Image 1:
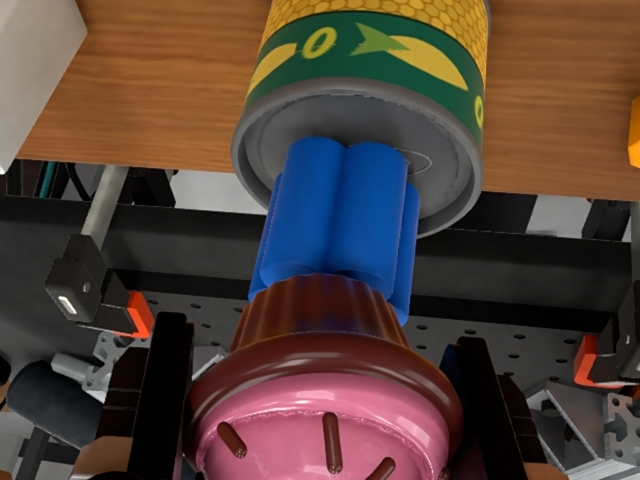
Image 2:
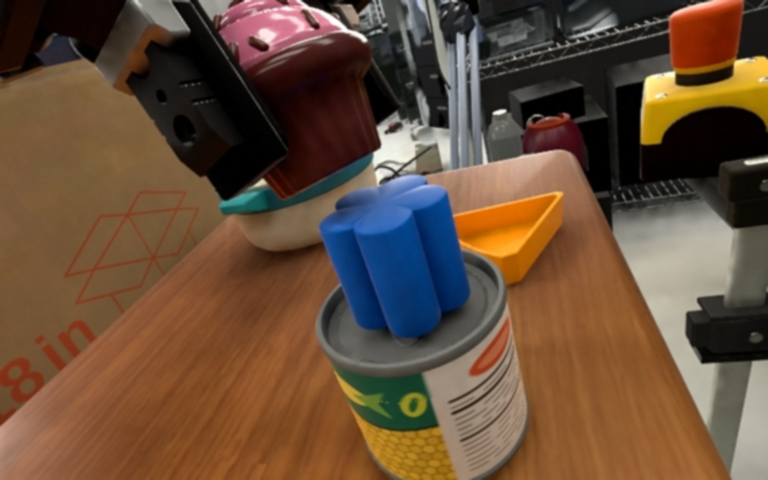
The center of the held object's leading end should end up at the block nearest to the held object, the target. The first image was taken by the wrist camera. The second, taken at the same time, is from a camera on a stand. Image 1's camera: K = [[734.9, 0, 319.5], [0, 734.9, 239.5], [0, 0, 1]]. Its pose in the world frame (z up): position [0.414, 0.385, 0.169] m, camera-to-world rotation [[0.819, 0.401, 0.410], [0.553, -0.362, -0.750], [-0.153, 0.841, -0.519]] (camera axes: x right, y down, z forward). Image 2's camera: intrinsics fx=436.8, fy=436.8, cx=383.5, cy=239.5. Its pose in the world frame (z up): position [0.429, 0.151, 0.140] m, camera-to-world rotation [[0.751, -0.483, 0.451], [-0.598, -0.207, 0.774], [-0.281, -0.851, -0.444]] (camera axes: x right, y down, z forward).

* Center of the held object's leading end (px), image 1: (317, 326)
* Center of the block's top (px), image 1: (326, 305)
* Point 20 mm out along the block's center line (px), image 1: (313, 386)
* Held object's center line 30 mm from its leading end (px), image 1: (322, 453)
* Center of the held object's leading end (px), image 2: (332, 174)
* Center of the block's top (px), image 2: (381, 202)
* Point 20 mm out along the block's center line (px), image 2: (360, 136)
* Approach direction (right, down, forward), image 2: [0.28, 0.85, 0.44]
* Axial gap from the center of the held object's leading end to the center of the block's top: 11 mm
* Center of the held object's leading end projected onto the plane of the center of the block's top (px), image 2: (344, 207)
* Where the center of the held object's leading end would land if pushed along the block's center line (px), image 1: (325, 280)

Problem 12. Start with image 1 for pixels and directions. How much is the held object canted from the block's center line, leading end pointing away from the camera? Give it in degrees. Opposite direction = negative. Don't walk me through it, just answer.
+17

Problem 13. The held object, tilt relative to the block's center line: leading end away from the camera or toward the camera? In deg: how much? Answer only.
Away, 17°

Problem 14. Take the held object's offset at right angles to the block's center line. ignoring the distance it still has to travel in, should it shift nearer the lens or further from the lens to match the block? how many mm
further from the lens, 12 mm

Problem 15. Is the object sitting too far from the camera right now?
No

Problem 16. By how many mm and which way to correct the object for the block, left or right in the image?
1 mm right

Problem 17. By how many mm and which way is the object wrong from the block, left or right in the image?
1 mm left

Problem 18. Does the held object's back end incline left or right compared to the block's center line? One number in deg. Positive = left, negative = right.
-9

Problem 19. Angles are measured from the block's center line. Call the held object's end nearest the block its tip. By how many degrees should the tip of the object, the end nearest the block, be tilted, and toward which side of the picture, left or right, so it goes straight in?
9° to the right

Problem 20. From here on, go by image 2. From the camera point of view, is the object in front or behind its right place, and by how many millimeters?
Behind, 5 mm

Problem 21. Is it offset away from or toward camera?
Away
